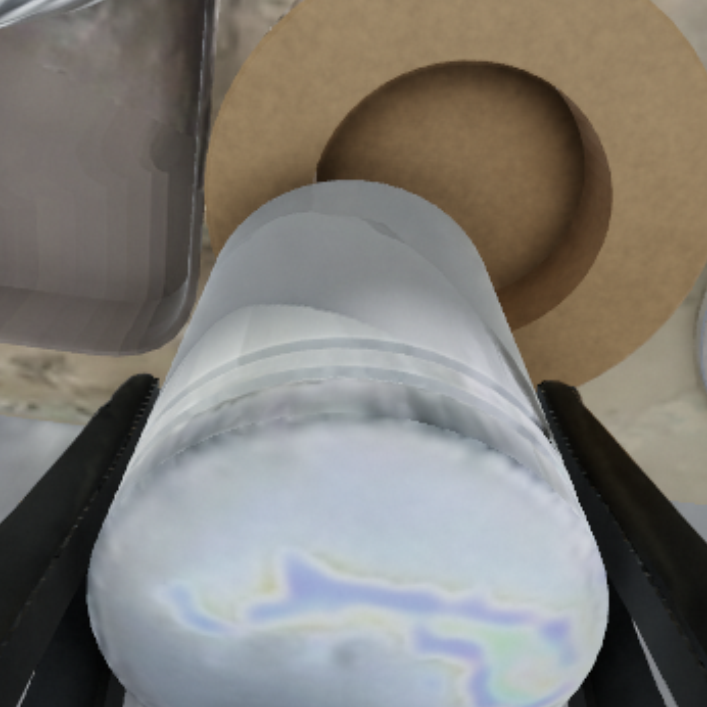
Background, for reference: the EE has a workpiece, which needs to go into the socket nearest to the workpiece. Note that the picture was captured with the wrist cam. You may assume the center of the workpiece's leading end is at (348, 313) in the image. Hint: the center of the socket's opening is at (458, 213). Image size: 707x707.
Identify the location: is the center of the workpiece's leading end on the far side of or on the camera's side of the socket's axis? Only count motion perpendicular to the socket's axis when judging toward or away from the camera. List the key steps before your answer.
Leading end at (348, 313), socket at (458, 213)
Gap along the axis ≈ 4.2 mm
Pushed straight in, it lands at (349, 302)
Its miss has a component of 76.9 px away from the camera
Scale that way ≈ 4.34 px/mm
Offset = 76.9 / 4.34 = 17.7 mm
Final answer: far side
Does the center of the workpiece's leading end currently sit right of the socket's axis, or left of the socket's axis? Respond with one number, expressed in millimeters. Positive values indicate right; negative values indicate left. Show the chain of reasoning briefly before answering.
Leading end at (348, 313), socket at (458, 213)
Gap along the axis ≈ 4.2 mm
Pushed straight in, it lands at (349, 302)
Its miss has a component of 119.9 px left
Scale that way ≈ 4.95 px/mm
Offset = 119.9 / 4.95 = 24.2 mm
Final answer: -24.2
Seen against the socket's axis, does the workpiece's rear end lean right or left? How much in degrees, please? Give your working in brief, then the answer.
Leading end at (348, 313)
50 mm back along its center line: (351, 538)
If it were straight, that would be at (342, 537)
The difference has a component of 8.8 px right
At about 7.65 px/mm, that's 8.8 / 7.65 = 1.2 mm
Its rear end leans asin(1.2 / 50) = 1° that way, so its leading end points left
Final answer: right, 1°
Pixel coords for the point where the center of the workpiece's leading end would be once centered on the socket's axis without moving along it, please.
(462, 222)
